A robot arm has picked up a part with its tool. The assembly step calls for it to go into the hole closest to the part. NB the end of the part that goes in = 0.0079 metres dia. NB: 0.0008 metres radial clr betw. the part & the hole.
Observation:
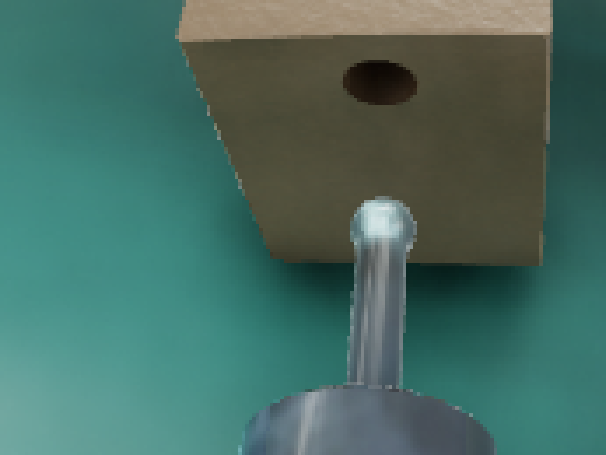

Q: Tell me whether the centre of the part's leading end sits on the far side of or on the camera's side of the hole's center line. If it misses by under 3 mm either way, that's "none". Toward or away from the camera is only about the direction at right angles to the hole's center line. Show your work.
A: Leading end at [384, 205], hole at [380, 83]
Gap along the axis ≈ 15.2 mm
Pushed straight in, it lands at [393, 105]
Its miss has a component of 20.4 px away from the camera
Scale that way ≈ 4.69 px/mm
Offset = 20.4 / 4.69 = 4.3 mm
=> Far side

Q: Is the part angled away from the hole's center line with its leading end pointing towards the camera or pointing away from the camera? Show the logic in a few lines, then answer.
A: If it were straight, the part would be seen about 59° from end-on
It's seen about 50° from end-on
Its tail end leans 59 - 50 = 9° towards the camera, so its leading end points away from the camera
=> Away

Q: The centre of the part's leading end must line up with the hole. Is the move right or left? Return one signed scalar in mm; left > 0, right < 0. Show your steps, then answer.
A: Leading end at [384, 205], hole at [380, 83]
Gap along the axis ≈ 15.2 mm
Pushed straight in, it lands at [393, 105]
Its miss has a component of 15.7 px right
Scale that way ≈ 7.95 px/mm
Offset = 15.7 / 7.95 = 2.0 mm
=> 2.0
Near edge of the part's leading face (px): [386, 188]
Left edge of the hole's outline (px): [342, 79]
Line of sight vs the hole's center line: 53°
